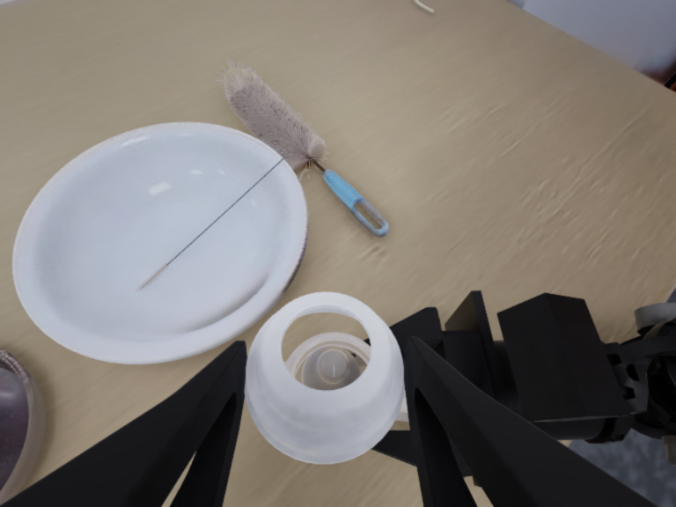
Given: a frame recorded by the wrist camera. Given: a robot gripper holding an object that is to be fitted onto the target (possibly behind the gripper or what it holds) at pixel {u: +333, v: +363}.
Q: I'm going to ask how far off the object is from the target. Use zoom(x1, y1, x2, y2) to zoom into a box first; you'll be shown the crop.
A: zoom(200, 267, 440, 507)
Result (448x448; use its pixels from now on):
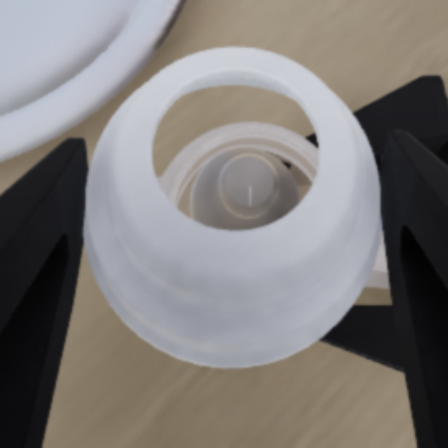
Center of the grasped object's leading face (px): x=233, y=200
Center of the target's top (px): x=250, y=180
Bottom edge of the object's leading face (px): x=231, y=369
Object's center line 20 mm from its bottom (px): x=236, y=154
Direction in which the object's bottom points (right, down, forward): [-0.05, 0.62, 0.78]
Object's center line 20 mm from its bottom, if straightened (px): x=236, y=176
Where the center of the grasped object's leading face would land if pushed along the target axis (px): x=232, y=210
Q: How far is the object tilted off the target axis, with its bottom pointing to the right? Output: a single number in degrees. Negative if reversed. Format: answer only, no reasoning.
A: 0
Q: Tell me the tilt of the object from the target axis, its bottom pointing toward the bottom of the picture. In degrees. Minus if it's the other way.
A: 10
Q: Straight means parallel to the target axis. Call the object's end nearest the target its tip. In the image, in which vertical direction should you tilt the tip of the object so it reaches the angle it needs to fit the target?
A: Up
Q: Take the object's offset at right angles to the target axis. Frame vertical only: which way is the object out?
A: Toward the bottom
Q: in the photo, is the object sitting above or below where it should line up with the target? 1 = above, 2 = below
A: 2
